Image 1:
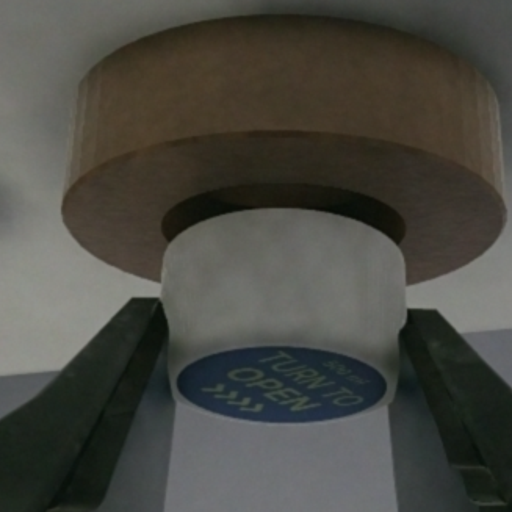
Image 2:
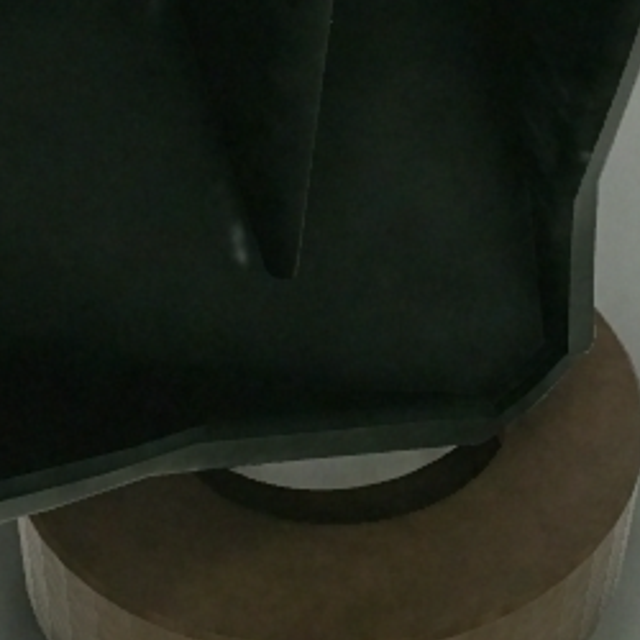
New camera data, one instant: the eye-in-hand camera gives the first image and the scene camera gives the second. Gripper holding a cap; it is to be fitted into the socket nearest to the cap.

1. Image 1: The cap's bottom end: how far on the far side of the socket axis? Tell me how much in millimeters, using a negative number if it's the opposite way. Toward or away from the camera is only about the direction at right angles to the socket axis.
-0.2
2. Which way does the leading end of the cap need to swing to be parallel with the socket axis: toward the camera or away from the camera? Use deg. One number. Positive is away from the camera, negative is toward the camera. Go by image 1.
-7
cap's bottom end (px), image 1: [283, 266]
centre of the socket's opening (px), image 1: [283, 231]
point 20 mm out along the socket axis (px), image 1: [281, 387]
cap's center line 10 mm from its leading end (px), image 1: [282, 340]
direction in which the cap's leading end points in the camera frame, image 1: [0.02, -0.84, 0.55]
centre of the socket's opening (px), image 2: [343, 392]
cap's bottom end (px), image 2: [342, 354]
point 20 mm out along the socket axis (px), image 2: [350, 218]
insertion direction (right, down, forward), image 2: [-0.15, 0.82, 0.56]
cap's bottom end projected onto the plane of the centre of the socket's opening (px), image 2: [340, 392]
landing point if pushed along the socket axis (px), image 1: [284, 231]
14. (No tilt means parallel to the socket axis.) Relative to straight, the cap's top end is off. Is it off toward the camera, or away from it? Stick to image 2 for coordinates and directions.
toward
